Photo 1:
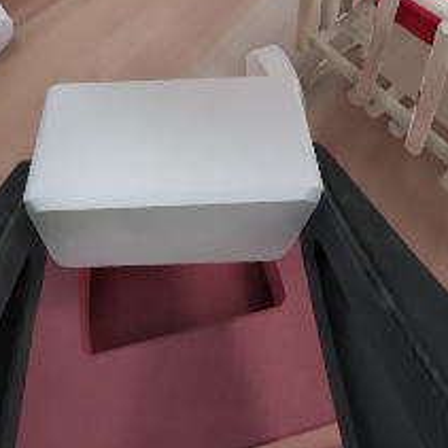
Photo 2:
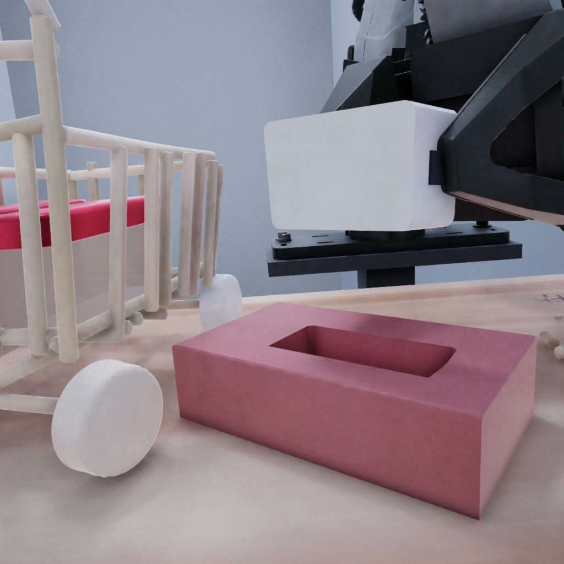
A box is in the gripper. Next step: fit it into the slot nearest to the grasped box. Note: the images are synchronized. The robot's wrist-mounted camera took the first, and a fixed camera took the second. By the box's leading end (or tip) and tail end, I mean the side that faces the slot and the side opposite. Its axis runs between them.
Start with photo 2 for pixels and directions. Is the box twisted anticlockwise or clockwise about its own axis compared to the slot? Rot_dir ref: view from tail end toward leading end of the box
Clockwise
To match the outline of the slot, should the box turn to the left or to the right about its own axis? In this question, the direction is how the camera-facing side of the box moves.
Right
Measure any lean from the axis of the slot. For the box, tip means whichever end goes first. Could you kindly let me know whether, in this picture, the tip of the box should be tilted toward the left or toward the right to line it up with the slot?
The tip should be tilted toward the right.
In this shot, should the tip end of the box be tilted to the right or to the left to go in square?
It should be tilted to the right.
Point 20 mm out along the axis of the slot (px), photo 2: (358, 282)
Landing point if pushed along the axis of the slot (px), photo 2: (360, 347)
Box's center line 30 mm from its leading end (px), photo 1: (168, 138)
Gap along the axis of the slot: 35.6 mm
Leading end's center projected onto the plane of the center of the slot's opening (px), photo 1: (179, 272)
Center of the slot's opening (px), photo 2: (360, 347)
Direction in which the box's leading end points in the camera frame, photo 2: [0.01, 0.99, 0.16]
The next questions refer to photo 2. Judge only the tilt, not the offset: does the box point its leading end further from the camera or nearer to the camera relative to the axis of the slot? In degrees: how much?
Nearer, 4 degrees
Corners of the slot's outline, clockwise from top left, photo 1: (78, 243), (258, 203), (288, 303), (78, 358)
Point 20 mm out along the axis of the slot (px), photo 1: (175, 237)
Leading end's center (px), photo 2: (356, 229)
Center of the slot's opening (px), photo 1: (178, 272)
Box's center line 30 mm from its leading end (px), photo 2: (358, 121)
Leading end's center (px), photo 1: (173, 205)
